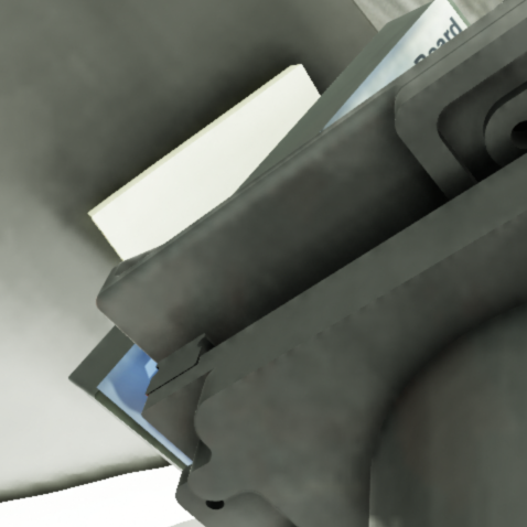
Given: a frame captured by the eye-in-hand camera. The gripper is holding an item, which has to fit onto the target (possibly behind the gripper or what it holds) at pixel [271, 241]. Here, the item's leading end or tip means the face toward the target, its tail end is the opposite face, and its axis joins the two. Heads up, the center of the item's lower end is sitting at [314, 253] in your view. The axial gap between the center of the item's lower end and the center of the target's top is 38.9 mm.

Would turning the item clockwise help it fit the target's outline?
Yes.

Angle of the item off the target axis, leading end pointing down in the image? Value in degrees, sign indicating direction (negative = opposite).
8

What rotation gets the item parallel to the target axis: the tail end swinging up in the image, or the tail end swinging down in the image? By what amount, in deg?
down, 8°

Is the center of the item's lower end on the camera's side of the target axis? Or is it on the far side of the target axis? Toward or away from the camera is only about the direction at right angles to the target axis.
camera's side

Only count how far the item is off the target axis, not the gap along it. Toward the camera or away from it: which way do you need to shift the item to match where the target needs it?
Away

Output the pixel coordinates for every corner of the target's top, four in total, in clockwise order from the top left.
[88, 215], [302, 62], [419, 262], [241, 419]

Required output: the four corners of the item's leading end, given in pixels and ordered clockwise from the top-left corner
[386, 22], [496, 162], [232, 518], [66, 377]

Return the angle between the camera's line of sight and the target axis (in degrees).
24°

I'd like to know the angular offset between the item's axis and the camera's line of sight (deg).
29°

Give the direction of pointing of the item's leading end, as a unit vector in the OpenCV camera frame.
[-0.49, 0.04, 0.87]

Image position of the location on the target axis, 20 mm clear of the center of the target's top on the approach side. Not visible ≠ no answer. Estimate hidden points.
[300, 247]

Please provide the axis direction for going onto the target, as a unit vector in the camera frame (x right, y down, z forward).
[-0.46, -0.10, 0.88]

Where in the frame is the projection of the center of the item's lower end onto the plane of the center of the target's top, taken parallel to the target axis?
[256, 240]

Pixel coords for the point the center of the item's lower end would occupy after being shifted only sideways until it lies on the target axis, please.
[331, 254]

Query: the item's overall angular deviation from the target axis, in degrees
8°
